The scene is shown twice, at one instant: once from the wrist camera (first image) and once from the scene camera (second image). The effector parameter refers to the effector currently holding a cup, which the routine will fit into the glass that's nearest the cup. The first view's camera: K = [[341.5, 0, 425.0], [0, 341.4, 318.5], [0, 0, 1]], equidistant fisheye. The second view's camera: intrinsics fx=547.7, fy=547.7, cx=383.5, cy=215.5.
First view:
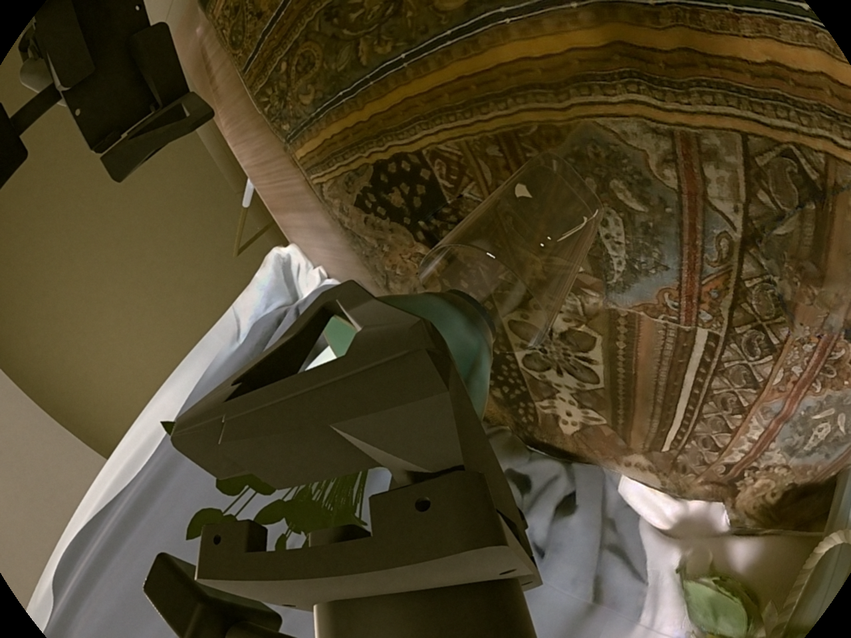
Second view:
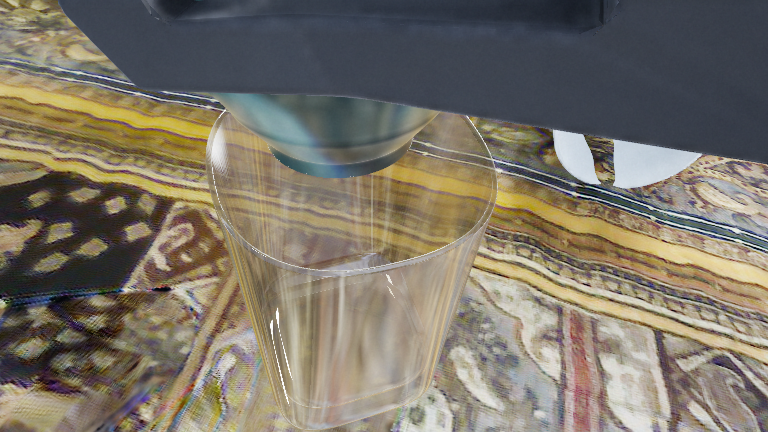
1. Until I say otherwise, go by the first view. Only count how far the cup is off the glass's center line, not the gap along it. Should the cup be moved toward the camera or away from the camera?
toward the camera
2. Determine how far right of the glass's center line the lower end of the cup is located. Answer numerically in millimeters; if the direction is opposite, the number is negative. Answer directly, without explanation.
-0.3
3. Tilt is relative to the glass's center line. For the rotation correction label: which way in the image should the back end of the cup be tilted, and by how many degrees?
Right, 8°
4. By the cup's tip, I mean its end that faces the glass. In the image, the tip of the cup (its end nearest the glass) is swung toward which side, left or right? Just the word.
right
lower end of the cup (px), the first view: [467, 318]
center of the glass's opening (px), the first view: [478, 304]
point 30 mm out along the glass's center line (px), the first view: [443, 351]
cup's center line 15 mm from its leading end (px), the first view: [446, 338]
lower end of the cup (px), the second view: [340, 132]
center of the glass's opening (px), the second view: [352, 154]
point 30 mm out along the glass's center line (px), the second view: [356, 43]
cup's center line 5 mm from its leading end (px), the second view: [339, 113]
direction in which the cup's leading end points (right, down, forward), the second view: [-0.01, 0.73, 0.68]
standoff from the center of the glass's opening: 7.8 mm
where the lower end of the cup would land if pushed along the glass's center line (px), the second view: [340, 157]
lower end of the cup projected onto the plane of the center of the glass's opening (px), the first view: [476, 306]
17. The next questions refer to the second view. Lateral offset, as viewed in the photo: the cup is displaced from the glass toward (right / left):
Left
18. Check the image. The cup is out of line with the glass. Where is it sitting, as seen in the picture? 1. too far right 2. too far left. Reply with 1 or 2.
2
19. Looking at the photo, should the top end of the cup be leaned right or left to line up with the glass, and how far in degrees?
Right, 4°
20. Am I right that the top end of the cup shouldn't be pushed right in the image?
No
